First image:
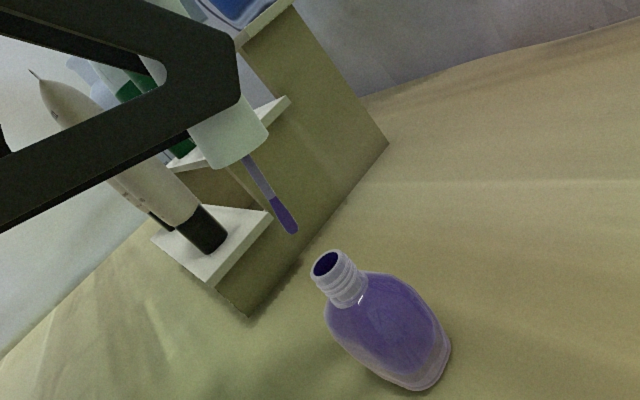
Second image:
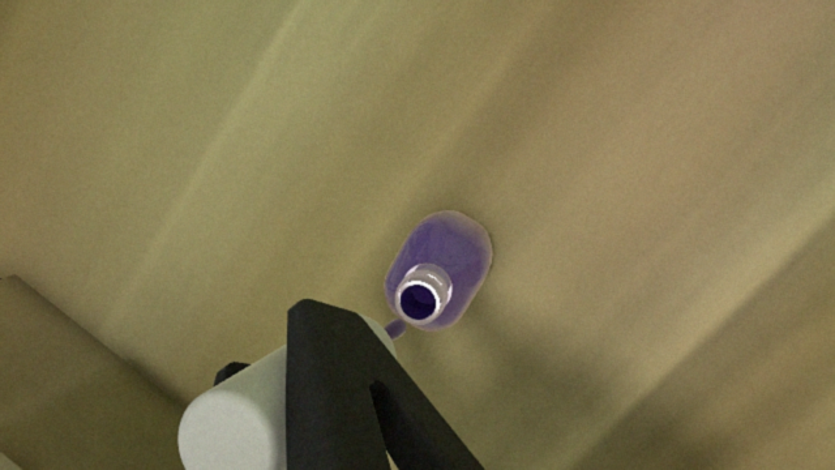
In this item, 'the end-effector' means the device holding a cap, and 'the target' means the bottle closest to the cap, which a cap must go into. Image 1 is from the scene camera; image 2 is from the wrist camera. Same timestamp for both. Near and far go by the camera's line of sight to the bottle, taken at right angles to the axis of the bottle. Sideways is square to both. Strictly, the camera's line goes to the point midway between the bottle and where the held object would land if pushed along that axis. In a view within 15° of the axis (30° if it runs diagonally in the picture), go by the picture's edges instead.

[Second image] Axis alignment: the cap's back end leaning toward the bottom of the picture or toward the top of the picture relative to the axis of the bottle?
Up

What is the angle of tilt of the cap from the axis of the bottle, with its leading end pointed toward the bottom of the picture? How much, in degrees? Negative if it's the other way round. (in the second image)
7

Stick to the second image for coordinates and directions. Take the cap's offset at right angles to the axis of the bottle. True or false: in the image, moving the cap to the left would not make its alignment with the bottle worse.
False

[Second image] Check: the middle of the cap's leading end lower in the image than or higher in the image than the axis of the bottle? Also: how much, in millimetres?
Lower, 1.2 mm

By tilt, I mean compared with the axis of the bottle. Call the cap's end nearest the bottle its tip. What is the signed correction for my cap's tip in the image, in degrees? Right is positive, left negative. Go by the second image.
-5°

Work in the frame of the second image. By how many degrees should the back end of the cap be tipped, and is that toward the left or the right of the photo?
5°, toward the right.
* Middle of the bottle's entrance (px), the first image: (325, 263)
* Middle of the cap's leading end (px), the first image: (294, 231)
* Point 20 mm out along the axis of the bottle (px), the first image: (282, 218)
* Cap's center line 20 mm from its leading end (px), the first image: (256, 175)
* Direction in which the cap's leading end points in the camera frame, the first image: [0.48, 0.79, 0.38]
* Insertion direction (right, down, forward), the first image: [0.60, 0.70, 0.39]
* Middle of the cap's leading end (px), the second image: (400, 325)
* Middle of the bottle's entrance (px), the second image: (417, 302)
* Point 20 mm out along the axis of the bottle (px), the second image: (399, 331)
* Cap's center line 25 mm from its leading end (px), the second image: (358, 354)
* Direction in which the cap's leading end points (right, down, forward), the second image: [0.29, -0.07, 0.96]
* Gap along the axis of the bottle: 13.8 mm
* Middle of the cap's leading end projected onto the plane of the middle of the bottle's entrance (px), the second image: (412, 306)
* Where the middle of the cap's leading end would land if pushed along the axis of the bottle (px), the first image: (322, 261)
